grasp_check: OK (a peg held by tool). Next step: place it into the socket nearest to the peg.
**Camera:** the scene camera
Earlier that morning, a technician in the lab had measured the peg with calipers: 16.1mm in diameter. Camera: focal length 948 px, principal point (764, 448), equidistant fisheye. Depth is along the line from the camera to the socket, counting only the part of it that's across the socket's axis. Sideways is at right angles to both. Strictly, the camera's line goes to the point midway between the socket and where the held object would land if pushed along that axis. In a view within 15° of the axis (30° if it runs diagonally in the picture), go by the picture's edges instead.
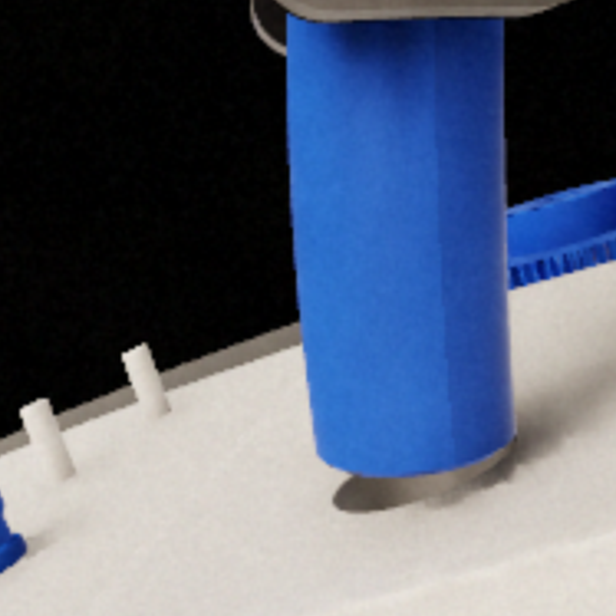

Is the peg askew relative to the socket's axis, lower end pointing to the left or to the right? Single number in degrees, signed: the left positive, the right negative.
+13.5
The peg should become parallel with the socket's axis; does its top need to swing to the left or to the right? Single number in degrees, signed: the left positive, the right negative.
+13.5
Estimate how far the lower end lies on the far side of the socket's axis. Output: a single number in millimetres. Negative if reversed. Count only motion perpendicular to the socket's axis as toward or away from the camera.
-5.6
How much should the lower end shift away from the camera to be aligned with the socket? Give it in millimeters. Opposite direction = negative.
+5.6
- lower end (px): (416, 443)
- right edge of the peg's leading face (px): (514, 430)
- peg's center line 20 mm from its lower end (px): (398, 185)
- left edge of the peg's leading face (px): (316, 456)
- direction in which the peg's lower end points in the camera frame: [-0.02, 0.94, 0.33]
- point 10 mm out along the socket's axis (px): (385, 355)
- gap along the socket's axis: 3.5 mm
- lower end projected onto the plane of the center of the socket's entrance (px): (430, 483)
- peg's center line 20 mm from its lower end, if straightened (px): (335, 197)
